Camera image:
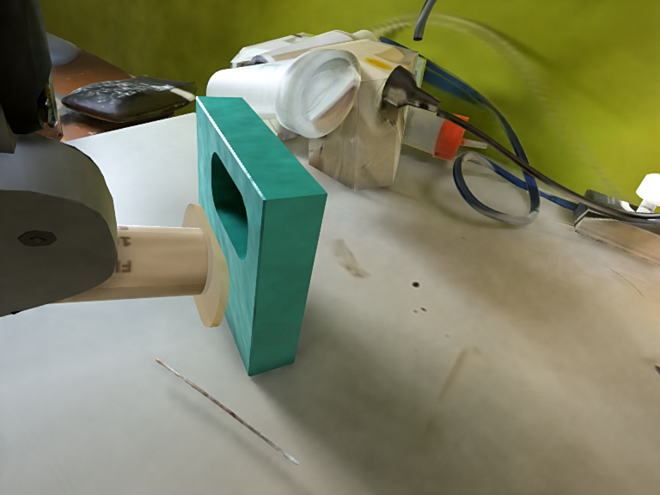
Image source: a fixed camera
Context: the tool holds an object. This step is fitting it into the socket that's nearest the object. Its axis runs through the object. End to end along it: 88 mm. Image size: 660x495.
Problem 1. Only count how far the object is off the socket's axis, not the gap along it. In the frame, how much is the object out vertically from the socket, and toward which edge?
16.1 mm, toward the bottom edge
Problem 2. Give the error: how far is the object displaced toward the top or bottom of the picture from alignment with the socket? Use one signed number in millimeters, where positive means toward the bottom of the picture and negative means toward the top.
+16.1 mm
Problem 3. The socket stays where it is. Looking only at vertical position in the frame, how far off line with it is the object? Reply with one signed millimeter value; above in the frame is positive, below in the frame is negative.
-16.1 mm
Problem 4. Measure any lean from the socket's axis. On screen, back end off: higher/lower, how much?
Higher, 10°
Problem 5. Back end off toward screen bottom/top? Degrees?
Toward screen top, 10°
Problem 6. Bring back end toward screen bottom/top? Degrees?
Toward screen bottom, 10°
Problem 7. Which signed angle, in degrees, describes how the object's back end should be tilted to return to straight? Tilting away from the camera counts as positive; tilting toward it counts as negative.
+7°
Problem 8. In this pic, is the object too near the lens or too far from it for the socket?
Too near
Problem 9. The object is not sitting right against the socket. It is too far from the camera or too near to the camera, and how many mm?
Too near to the camera, by 17.4 mm.
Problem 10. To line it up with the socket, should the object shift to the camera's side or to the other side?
the other side
